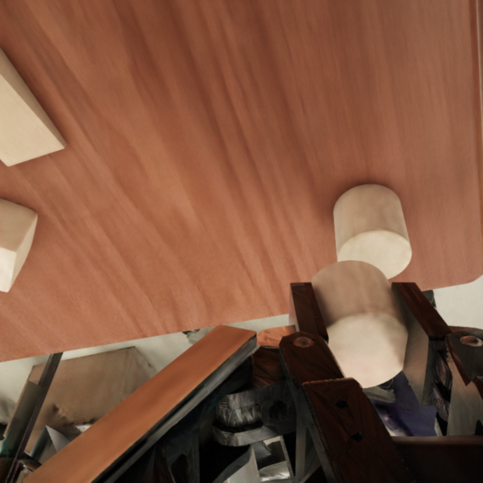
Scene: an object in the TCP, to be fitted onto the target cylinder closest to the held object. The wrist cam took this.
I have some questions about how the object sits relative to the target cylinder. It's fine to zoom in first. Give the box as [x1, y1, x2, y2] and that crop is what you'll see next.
[183, 110, 483, 410]
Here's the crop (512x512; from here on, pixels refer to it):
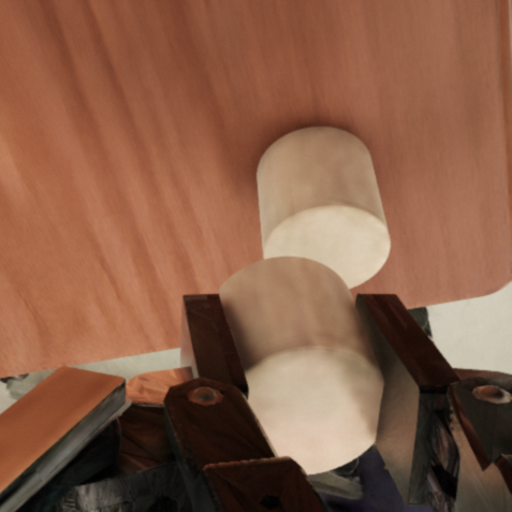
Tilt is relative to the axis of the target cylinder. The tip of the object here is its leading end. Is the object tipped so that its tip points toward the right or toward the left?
Its tip points toward the left.
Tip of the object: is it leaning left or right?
Left.
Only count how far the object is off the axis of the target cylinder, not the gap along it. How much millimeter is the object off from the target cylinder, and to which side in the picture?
11.5 mm to the left
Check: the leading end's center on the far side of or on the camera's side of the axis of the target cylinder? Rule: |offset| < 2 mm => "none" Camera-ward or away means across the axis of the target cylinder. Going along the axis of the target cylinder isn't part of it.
Camera's side
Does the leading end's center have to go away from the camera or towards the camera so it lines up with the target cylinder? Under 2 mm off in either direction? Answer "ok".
Away
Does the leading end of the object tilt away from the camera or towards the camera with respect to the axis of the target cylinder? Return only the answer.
Away
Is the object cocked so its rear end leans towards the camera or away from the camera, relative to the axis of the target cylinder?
Towards
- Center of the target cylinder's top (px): (326, 252)
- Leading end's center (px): (279, 316)
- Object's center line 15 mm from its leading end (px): (293, 363)
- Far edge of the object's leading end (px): (290, 372)
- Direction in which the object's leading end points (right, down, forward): [0.01, -0.48, 0.87]
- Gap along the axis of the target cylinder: 29.3 mm
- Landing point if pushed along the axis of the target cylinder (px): (269, 218)
